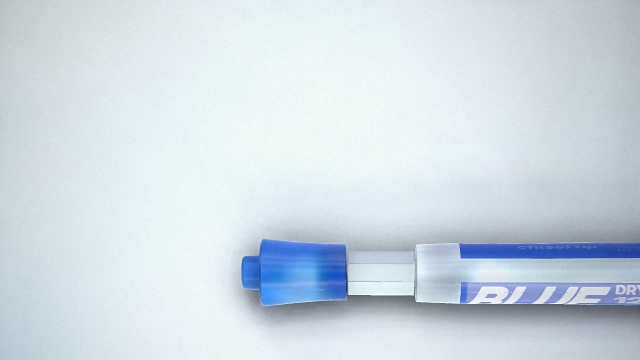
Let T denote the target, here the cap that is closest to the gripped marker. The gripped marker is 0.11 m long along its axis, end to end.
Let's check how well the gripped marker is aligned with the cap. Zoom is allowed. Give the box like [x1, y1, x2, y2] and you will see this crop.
[320, 170, 510, 360]
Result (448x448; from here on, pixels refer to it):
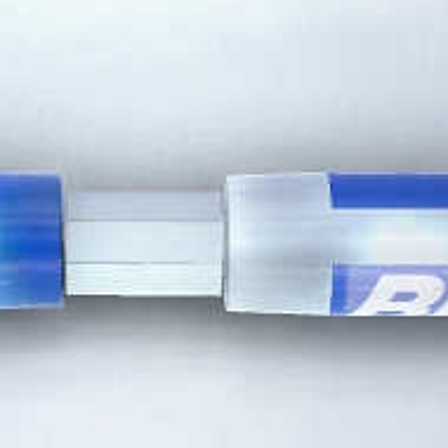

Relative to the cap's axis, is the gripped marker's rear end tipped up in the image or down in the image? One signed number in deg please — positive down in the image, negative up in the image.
0

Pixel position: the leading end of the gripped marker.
(67, 243)

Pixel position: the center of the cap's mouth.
(61, 239)

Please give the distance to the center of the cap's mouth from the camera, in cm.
32.0 cm

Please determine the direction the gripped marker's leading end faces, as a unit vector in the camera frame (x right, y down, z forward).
[-1.00, 0.00, 0.04]

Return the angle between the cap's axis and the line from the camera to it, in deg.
89°

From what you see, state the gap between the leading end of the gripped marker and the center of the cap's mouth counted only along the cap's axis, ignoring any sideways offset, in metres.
0.0007 m

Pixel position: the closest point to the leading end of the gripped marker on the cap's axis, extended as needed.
(67, 239)

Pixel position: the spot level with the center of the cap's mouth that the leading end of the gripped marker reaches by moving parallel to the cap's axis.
(61, 243)
